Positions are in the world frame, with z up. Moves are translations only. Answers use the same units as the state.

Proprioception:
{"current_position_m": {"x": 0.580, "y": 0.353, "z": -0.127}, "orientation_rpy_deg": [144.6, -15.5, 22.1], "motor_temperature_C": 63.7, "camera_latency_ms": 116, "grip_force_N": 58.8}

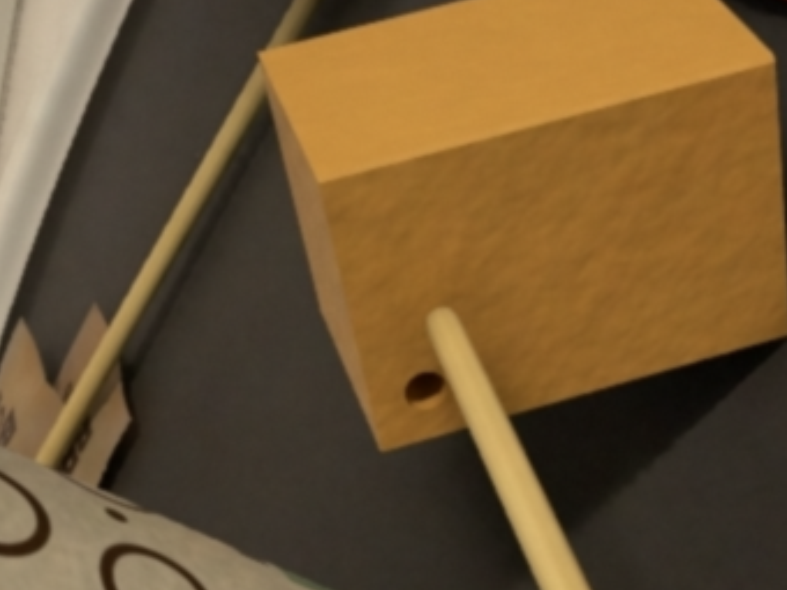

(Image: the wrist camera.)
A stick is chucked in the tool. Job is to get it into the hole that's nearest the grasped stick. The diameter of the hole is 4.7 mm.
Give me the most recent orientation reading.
[144.6, -15.5, 22.1]
